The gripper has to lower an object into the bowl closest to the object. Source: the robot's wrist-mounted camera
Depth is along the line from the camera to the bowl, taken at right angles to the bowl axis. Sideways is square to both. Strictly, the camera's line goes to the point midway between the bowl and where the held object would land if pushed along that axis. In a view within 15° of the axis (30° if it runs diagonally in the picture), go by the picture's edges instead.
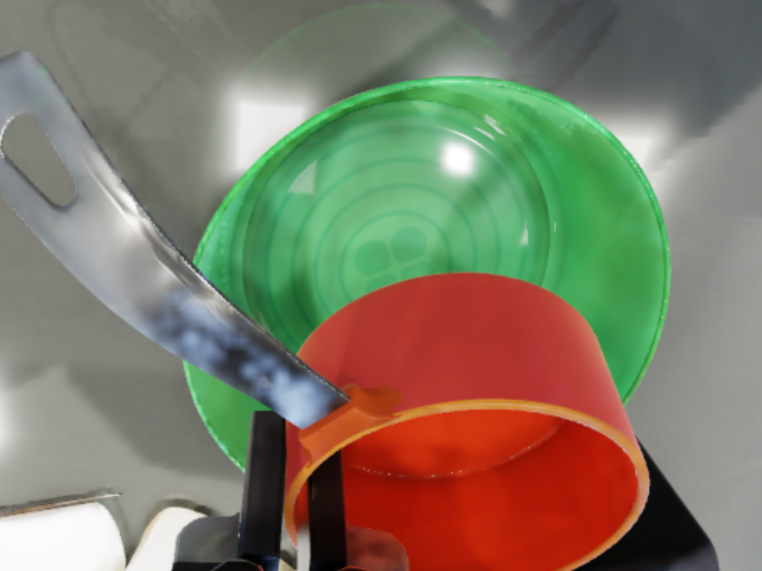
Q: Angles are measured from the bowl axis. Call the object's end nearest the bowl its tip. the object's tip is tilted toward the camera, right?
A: yes

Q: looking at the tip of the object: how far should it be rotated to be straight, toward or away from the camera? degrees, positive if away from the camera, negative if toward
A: +15°

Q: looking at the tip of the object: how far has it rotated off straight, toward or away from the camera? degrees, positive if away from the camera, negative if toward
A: -15°

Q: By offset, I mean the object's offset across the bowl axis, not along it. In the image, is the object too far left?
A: Yes

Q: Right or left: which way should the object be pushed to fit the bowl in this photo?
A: It should be pushed to the right.

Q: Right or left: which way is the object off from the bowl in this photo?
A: It's off to the left.

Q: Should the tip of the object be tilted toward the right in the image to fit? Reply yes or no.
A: no

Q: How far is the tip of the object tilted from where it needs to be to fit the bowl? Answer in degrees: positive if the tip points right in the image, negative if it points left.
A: +8°

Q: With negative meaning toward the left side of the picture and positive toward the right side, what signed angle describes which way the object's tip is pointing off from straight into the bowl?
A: +8°

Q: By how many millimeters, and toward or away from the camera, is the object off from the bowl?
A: 1 mm away from the camera.

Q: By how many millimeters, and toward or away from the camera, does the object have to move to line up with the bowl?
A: 1 mm toward the camera.
